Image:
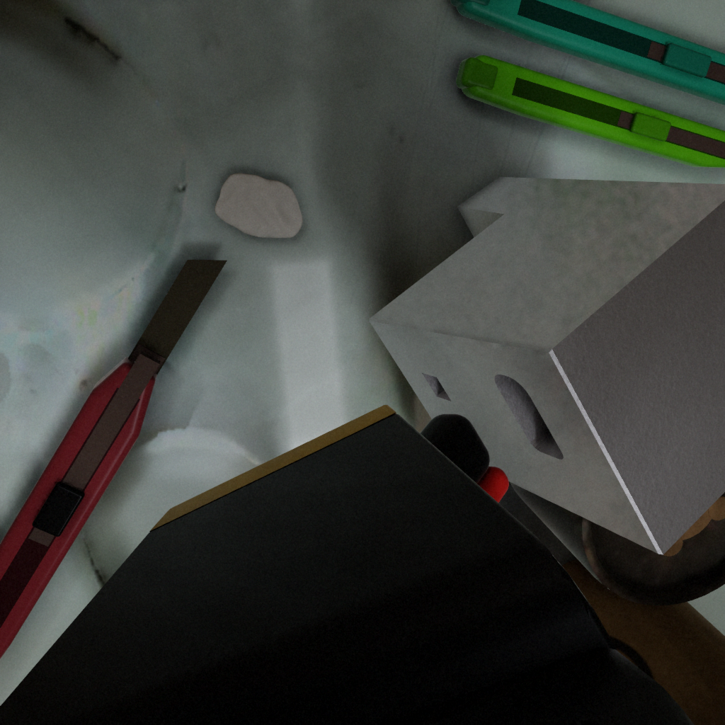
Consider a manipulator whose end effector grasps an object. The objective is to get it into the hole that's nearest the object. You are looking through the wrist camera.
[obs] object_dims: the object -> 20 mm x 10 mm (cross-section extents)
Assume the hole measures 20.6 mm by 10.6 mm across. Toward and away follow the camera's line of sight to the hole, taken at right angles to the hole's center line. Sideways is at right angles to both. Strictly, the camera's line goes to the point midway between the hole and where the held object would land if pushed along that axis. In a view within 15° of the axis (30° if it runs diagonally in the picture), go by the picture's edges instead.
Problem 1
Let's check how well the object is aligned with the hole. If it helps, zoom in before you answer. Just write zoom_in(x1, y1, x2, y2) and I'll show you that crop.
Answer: zoom_in(350, 290, 590, 530)
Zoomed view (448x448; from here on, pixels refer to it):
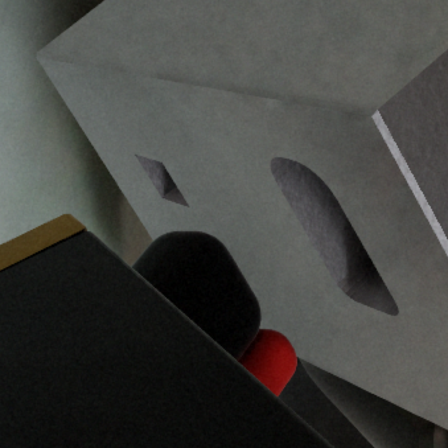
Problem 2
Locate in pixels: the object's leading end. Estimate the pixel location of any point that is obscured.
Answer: (235, 290)
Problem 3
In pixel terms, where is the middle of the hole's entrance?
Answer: (331, 235)
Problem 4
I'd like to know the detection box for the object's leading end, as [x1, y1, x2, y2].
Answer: [174, 221, 302, 358]
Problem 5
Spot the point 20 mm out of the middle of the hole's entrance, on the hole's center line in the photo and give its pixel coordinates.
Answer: (192, 358)
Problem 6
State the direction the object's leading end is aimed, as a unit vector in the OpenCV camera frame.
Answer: [0.60, -0.61, 0.52]
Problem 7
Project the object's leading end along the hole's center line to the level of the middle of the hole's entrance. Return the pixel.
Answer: (315, 220)
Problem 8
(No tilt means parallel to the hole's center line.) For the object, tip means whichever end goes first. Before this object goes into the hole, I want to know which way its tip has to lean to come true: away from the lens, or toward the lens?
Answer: Toward the lens
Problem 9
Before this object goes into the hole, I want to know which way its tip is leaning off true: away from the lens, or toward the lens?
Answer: Away from the lens
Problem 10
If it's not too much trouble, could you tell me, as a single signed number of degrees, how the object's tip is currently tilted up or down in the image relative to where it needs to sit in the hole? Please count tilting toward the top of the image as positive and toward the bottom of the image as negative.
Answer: +10°
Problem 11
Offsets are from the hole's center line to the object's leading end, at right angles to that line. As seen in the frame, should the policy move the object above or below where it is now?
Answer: Below
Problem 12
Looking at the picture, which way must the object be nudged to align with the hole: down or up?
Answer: Down
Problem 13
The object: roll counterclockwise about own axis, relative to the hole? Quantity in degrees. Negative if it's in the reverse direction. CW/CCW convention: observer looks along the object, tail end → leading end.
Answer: -1
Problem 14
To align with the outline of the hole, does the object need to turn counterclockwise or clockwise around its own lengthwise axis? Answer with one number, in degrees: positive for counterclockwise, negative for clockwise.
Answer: 1
